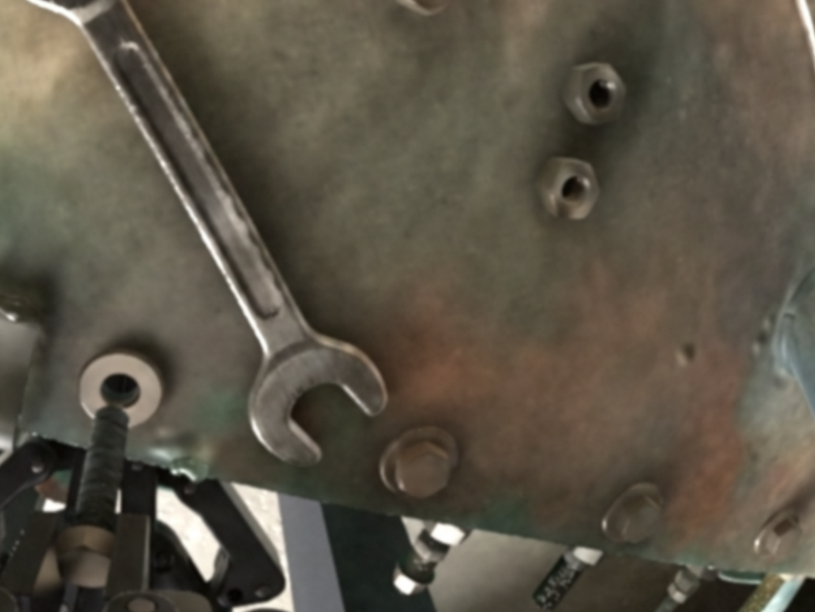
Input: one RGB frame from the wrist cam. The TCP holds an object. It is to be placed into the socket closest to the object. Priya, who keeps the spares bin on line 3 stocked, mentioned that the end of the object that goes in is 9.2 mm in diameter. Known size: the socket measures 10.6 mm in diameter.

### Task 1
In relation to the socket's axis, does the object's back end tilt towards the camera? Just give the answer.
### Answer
no
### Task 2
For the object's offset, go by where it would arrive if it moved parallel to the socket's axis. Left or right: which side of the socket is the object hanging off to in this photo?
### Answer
left
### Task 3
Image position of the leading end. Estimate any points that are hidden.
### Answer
(112, 416)
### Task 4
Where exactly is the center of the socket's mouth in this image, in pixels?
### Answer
(120, 391)
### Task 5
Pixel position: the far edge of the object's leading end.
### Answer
(109, 428)
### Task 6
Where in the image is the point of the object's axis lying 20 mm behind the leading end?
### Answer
(101, 476)
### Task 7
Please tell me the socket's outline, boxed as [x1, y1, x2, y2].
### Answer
[99, 372, 140, 409]
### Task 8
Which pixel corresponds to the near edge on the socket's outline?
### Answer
(124, 373)
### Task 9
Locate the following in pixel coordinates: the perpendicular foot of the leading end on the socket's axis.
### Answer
(114, 416)
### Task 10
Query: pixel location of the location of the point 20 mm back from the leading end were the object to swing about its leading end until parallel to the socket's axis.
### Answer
(102, 457)
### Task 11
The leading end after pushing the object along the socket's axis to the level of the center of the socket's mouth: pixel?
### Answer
(118, 391)
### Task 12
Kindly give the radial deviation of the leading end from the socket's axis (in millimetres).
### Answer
1
